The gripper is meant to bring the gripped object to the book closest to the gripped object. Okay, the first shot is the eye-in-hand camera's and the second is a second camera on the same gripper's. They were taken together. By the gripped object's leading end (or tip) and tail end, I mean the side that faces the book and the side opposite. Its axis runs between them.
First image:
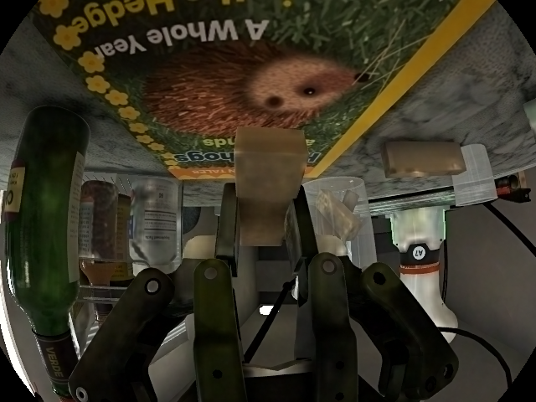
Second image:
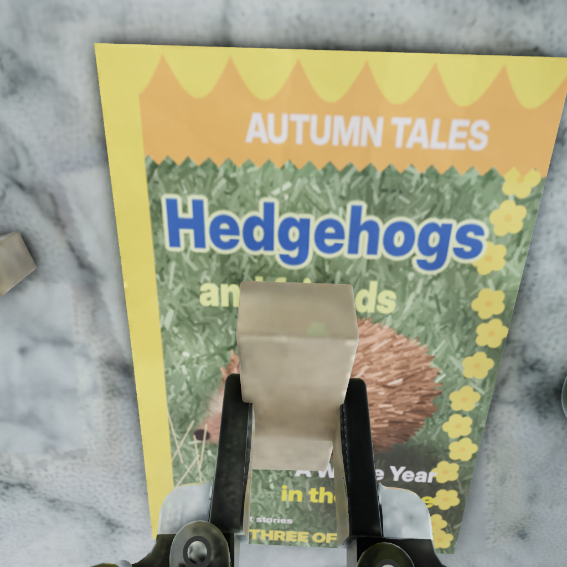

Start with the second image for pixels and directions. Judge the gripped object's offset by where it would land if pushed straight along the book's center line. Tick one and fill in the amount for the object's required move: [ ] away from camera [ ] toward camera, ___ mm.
Away from camera, 14 mm

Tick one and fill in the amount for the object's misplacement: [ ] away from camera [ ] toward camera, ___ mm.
Toward camera, 14 mm

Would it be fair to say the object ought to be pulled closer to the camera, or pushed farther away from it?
pushed

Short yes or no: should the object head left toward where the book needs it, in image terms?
No

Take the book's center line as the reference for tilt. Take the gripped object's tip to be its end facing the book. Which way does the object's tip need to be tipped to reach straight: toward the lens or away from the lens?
Away from the lens, by 26°.
